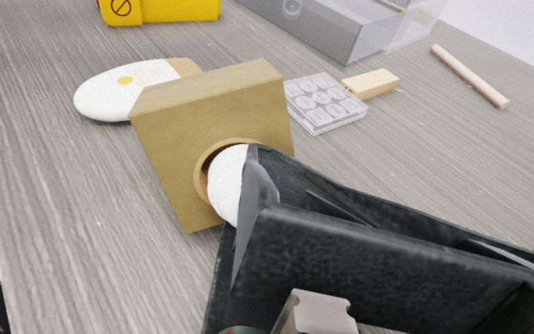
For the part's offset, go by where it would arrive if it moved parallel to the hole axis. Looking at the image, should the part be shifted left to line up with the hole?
Yes
